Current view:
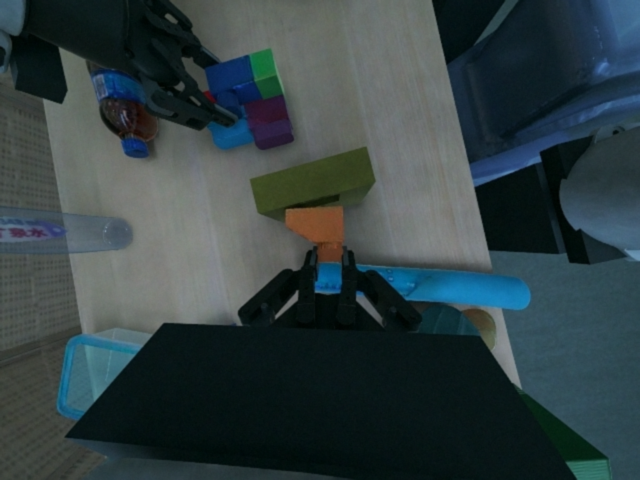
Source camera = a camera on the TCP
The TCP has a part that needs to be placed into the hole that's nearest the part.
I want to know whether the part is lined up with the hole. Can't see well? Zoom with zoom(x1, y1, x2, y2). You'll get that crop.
zoom(250, 150, 360, 260)
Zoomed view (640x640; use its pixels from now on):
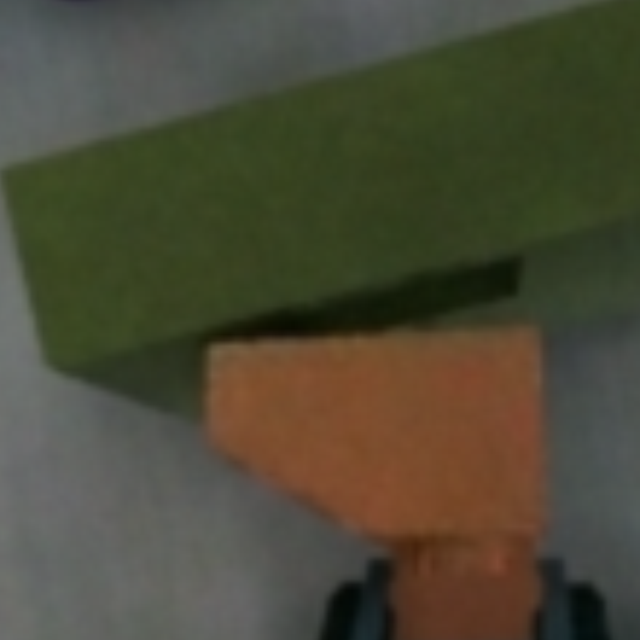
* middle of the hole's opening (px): (366, 317)
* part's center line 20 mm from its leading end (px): (382, 458)
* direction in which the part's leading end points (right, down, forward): [-0.03, -0.99, 0.15]
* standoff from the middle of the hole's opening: 10.8 mm
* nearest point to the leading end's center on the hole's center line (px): (379, 367)
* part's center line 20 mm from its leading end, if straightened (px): (404, 457)

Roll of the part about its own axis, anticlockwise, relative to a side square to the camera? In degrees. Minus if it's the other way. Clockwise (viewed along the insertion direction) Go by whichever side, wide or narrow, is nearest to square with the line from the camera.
5.7

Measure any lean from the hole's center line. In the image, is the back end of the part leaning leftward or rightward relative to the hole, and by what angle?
Leftward, 12.0°

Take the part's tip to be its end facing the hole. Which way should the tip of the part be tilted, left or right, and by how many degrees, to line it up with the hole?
Left, 12.0 degrees

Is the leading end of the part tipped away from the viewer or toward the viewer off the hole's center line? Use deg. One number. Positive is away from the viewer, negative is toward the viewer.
7.5

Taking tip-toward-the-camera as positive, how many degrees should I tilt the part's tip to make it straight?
7.5 degrees

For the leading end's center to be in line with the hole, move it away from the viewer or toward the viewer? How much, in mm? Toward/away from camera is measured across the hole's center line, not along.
Can't tell exactly from this view: probably between 0.0 mm and 23.0 mm away. I'd look again from closer, or from another side.
